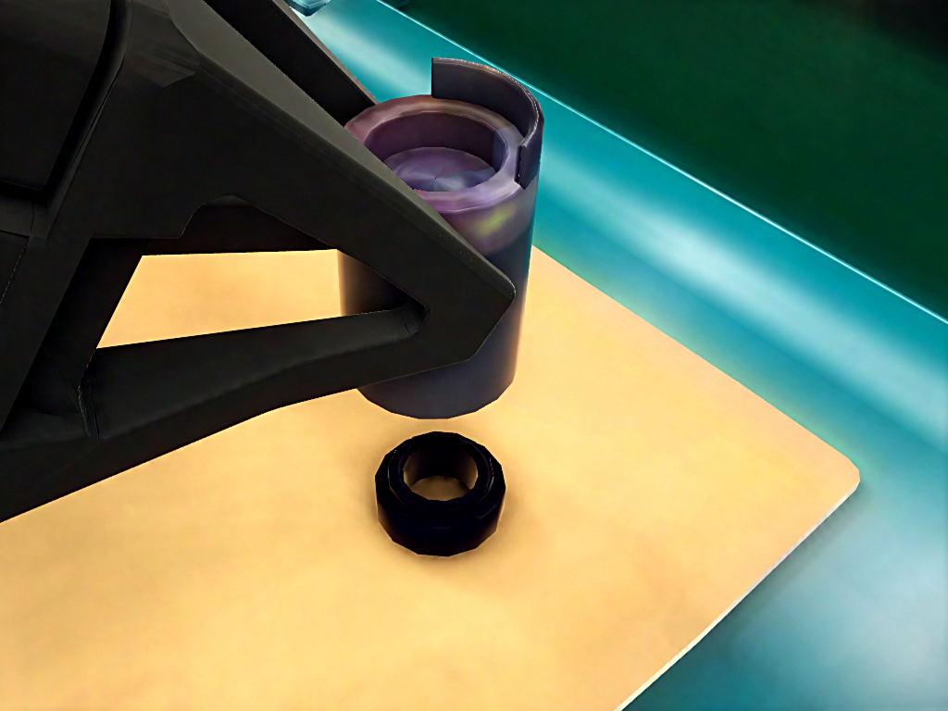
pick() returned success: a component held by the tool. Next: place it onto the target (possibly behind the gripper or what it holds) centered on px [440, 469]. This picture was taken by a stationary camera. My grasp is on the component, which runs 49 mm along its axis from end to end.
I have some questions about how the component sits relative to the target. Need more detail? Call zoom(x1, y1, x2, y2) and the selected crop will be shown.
zoom(90, 30, 680, 620)
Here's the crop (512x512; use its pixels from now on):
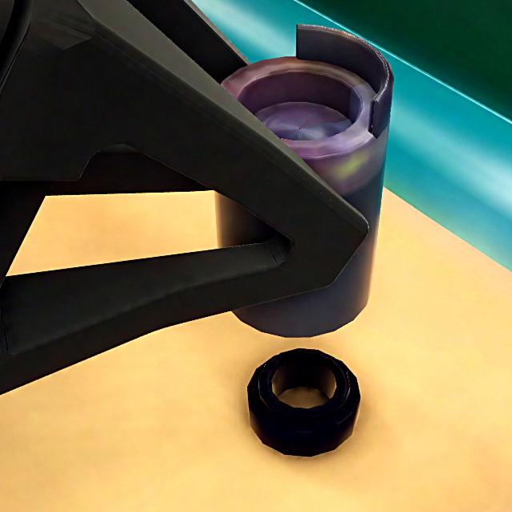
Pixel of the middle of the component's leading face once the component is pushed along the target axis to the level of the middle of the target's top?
(295,370)
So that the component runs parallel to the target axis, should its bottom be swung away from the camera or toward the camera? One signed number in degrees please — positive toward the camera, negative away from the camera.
1
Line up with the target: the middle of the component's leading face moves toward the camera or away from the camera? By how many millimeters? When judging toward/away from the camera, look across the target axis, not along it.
toward, 3.2 mm
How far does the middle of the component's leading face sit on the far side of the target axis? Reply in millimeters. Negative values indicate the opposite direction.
3.2
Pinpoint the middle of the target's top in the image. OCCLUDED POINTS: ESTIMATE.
(303,381)
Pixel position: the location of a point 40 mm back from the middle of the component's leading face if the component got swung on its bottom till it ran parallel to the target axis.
(298,115)
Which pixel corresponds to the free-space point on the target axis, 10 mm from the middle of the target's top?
(304,350)
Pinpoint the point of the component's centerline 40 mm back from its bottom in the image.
(299,117)
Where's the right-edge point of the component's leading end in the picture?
(372,285)
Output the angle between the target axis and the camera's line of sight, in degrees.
40°
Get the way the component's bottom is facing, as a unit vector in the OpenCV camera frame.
[-0.04, 0.71, 0.71]
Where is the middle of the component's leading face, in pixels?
(296,283)
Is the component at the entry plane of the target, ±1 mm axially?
no
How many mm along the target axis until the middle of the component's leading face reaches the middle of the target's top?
26.7 mm
